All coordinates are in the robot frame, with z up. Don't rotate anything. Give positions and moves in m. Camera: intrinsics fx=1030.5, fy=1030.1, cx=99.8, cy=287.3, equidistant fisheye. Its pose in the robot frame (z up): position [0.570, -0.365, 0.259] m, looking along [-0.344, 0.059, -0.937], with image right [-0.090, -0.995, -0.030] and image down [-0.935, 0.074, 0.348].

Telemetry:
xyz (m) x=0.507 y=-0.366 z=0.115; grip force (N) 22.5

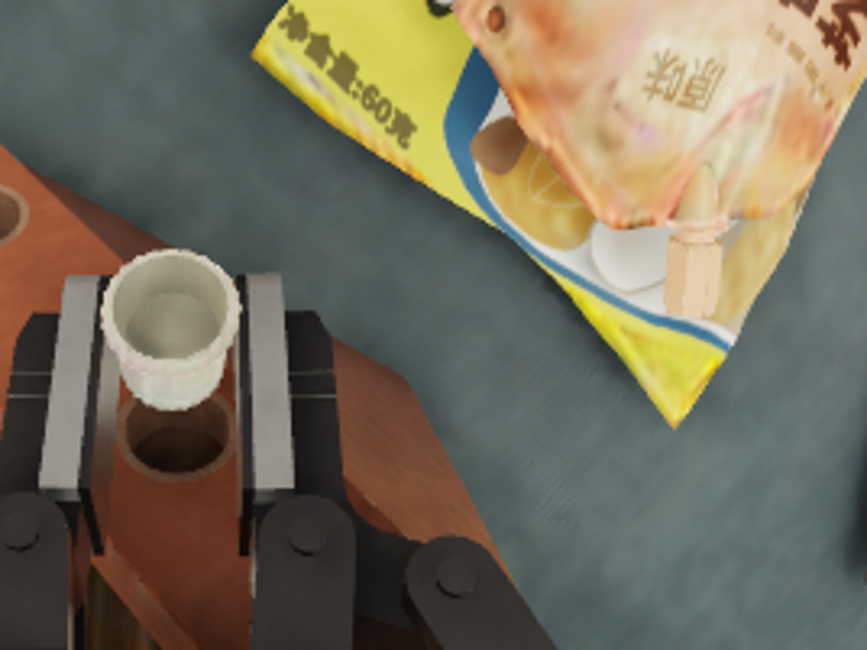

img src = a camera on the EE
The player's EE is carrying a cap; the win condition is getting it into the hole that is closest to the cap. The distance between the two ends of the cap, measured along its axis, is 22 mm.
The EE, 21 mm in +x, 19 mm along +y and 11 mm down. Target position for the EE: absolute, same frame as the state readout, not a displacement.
x=0.528 y=-0.347 z=0.104
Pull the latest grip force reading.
22.5 N
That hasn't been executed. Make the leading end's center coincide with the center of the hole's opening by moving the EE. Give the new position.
x=0.491 y=-0.366 z=0.107
